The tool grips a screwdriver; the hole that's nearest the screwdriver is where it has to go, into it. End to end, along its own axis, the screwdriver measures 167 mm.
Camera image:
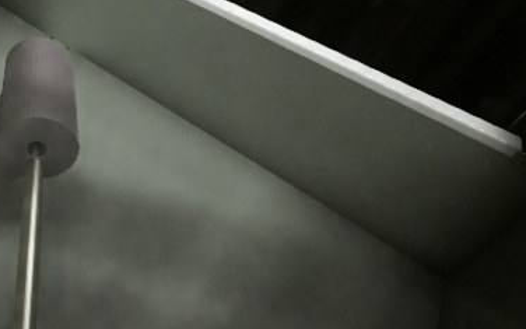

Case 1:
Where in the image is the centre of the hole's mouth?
x=36, y=149
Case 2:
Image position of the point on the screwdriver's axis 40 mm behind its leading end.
x=26, y=310
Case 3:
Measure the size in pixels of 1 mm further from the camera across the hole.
2.8
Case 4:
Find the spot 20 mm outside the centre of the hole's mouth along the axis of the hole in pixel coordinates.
x=34, y=209
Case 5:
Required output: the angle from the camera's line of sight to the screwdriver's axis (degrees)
45.7 degrees
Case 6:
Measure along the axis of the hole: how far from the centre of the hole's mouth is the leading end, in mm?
2.8 mm
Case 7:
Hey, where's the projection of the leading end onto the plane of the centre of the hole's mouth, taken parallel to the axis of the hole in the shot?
x=35, y=154
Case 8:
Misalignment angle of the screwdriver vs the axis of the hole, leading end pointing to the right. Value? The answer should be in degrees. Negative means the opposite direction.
1.1
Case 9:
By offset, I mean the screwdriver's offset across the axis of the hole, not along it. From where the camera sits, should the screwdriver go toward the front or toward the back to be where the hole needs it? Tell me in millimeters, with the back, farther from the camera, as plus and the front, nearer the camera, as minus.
-2.0 mm
